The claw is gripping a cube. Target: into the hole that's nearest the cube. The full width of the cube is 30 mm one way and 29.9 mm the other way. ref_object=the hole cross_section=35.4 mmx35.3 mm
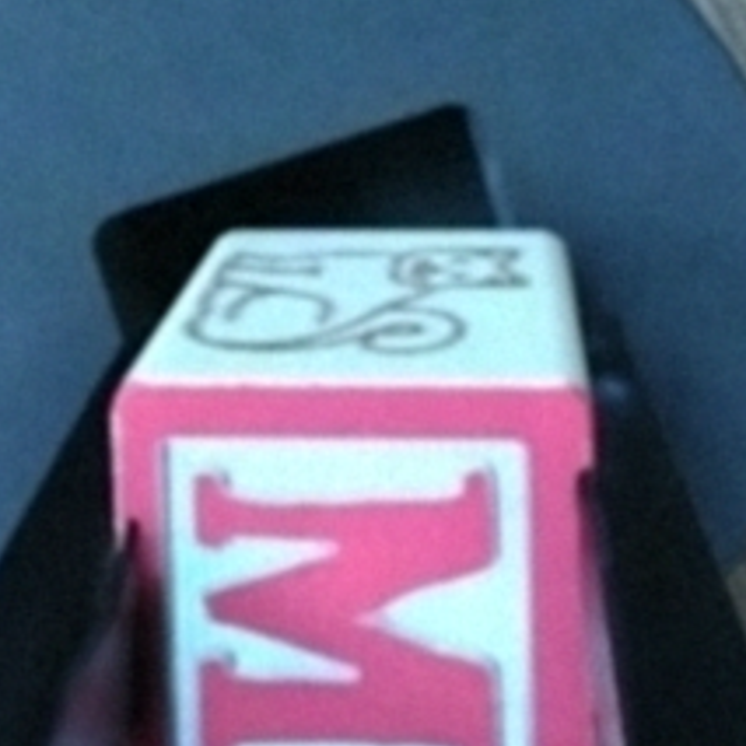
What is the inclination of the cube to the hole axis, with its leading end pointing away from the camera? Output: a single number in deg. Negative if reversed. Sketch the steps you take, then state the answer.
If it were straight, the cube would be seen about 26° from end-on
It's seen about 24° from end-on
Its tail end leans 26 - 24 = 2° nearer to the camera, so its leading end points further from the camera
Final answer: 2
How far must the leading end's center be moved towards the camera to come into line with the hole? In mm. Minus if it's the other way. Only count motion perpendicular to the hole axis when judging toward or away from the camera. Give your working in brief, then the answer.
Leading end at (392, 403), hole at (341, 345)
Gap along the axis ≈ 5.0 mm
Pushed straight in, it lands at (387, 377)
Its miss has a component of 40.9 px further from the camera
Scale that way ≈ 10.92 px/mm
Offset = 40.9 / 10.92 = 3.7 mm
Final answer: 3.7
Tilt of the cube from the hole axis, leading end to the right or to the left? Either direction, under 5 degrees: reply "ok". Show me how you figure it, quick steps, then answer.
Leading end at (392, 403)
30 mm back along its center line: (354, 612)
If it were straight, that would be at (438, 623)
The difference has a component of 80.9 px to the left
At about 16.14 px/mm, that's 80.9 / 16.14 = 5.0 mm
Its tail end leans asin(5.0 / 30) = 10° that way, so its leading end points to the right
Final answer: right
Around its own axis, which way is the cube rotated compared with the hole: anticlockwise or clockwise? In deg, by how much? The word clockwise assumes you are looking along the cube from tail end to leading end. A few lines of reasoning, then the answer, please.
Across its leading end, its midline runs from (217, 402) to (570, 405)
Matched to the hole, that would run from (225, 449) to (562, 357)
So it's rolled about 16° clockwise
Final answer: 16 degrees clockwise
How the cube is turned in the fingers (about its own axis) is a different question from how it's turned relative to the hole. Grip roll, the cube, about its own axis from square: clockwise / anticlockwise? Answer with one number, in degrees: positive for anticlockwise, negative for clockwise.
-2
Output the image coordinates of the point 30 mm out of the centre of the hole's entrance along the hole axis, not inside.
(368, 534)
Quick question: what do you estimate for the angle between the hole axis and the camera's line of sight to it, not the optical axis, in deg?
23
